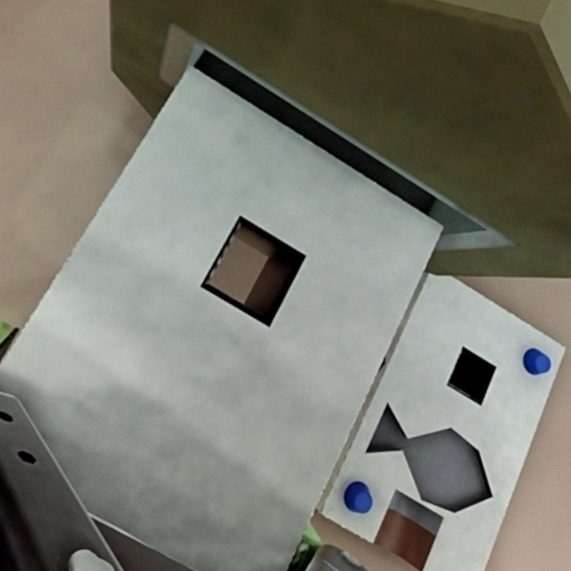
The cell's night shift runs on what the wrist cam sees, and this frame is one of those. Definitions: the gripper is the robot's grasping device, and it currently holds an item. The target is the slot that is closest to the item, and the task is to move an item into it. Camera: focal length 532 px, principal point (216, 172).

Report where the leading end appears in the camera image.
(302, 156)
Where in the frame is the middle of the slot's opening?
(319, 152)
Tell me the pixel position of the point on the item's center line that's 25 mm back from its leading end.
(252, 249)
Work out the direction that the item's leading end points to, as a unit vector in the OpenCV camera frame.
[0.49, -0.84, 0.23]
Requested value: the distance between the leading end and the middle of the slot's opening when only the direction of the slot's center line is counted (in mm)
1.3
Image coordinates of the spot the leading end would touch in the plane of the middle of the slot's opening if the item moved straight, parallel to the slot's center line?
(305, 151)
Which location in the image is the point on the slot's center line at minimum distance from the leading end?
(317, 157)
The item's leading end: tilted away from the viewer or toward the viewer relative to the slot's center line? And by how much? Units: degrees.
1° toward
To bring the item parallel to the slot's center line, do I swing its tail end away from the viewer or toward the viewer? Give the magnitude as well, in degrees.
1° toward
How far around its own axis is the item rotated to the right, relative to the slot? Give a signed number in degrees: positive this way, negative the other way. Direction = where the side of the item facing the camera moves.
2
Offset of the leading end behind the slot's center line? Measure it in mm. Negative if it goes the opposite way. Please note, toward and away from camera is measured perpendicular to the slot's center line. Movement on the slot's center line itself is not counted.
3.8
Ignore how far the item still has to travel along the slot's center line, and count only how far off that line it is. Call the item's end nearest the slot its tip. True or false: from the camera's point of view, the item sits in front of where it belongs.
False
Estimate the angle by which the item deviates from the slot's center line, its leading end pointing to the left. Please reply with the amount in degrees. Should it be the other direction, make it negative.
1
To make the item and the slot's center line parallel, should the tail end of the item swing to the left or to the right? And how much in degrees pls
1° left
